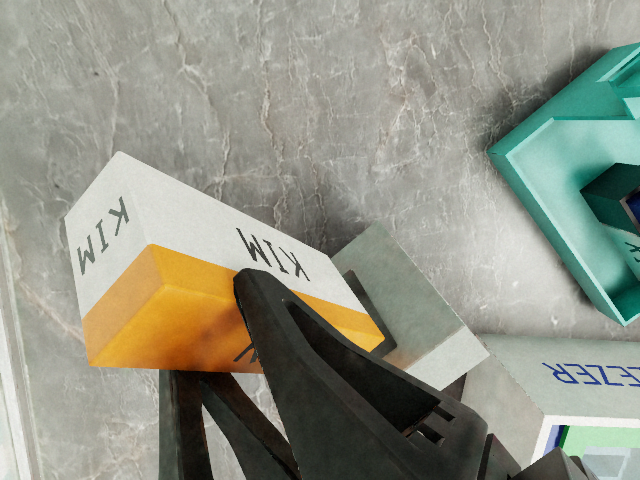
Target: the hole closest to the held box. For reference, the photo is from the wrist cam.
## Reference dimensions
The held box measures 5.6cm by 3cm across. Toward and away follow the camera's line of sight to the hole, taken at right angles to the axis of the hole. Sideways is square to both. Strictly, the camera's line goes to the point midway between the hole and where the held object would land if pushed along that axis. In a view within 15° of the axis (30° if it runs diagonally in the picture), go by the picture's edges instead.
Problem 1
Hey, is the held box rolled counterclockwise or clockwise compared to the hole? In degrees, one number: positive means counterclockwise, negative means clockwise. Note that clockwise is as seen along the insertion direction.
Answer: 0.3

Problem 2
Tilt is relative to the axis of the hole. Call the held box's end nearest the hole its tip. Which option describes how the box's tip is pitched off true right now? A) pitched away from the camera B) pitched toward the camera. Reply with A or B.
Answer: A

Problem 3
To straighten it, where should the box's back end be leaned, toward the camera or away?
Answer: It should be leaned away from the camera.

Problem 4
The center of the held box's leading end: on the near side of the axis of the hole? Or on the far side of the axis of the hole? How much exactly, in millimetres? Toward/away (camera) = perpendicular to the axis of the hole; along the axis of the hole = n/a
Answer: 0 mm

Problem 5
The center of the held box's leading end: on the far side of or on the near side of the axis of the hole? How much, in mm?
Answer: 0 mm

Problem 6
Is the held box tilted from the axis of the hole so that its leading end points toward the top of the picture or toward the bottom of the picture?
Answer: up

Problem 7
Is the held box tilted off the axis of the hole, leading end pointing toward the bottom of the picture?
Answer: no

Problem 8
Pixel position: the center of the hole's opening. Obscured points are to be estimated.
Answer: (346, 322)

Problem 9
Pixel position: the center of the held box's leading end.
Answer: (333, 312)

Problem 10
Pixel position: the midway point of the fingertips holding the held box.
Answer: (216, 314)

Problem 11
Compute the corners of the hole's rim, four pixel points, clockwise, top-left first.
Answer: (306, 304), (351, 268), (398, 346), (340, 389)

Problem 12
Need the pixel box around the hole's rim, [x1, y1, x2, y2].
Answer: [306, 268, 398, 389]

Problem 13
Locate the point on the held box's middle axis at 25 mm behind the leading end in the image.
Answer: (304, 304)

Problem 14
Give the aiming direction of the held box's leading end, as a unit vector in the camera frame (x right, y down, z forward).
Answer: [0.54, 0.29, 0.79]

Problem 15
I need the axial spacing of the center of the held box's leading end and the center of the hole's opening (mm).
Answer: 12

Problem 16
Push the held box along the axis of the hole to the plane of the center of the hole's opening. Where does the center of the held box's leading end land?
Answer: (346, 323)

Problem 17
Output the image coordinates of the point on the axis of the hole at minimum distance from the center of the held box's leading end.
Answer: (333, 312)

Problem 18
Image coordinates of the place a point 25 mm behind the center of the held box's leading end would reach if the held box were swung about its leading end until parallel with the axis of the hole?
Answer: (302, 288)
